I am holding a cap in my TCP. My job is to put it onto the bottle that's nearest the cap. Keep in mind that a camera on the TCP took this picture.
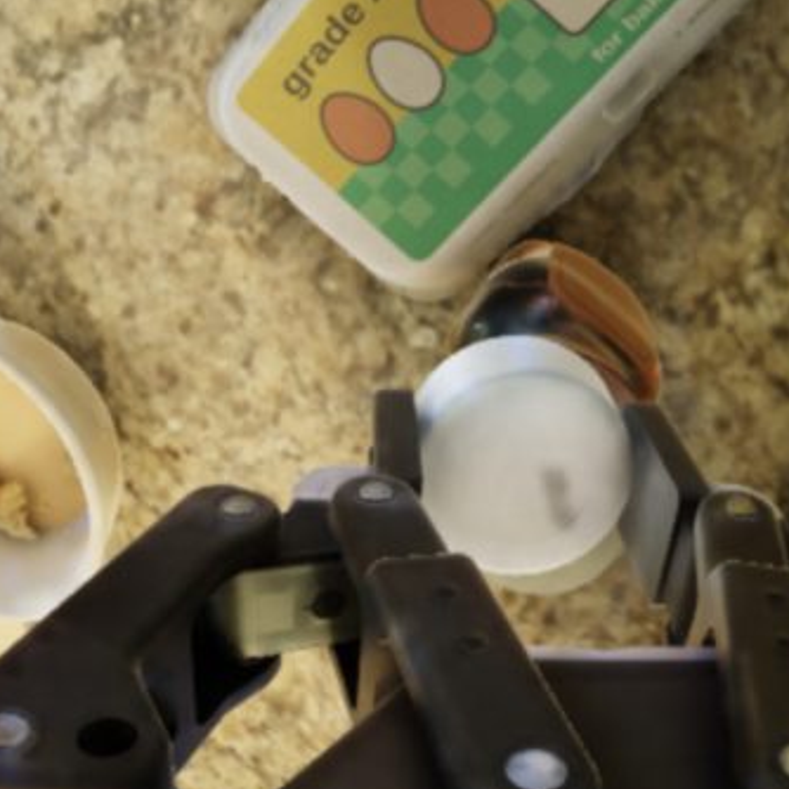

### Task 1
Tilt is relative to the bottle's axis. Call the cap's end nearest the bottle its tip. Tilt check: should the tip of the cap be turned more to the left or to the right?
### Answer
right
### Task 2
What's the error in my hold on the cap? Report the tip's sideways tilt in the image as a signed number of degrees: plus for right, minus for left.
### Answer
-10°
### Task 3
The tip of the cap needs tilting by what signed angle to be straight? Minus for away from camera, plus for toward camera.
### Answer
+7°
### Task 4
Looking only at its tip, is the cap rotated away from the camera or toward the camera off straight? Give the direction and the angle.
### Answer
Away from the camera, 7°
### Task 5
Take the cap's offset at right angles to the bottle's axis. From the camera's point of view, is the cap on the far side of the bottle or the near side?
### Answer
The near side
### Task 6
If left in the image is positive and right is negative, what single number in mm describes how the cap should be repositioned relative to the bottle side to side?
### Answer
-7.6 mm
